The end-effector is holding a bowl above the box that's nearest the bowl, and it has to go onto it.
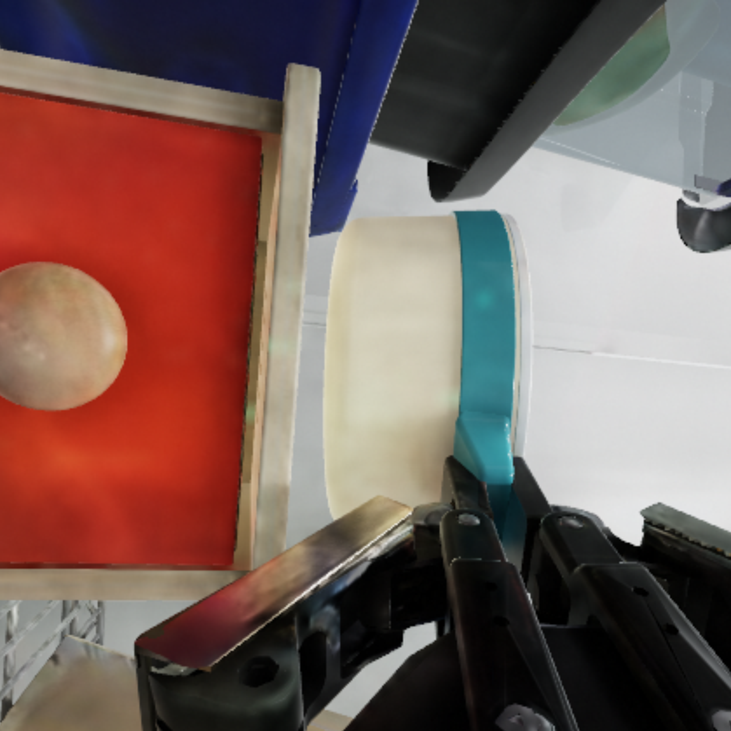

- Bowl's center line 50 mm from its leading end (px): (465, 381)
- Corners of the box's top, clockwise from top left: (323, 52), (278, 647), (264, 509), (285, 217)
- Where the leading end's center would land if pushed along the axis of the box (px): (282, 372)

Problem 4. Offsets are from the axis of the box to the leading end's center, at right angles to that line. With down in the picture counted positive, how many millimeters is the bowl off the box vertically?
3.3 mm
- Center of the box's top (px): (283, 364)
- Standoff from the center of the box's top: 21.9 mm
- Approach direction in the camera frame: [-0.98, -0.07, -0.21]

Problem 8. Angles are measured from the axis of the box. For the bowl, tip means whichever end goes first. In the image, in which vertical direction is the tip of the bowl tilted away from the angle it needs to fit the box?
Down

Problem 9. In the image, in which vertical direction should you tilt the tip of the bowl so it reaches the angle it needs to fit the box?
Up
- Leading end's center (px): (338, 377)

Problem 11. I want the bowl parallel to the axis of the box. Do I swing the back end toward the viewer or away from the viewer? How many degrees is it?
Away, 14°

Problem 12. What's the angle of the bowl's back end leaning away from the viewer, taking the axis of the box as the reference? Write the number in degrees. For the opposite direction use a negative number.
-14
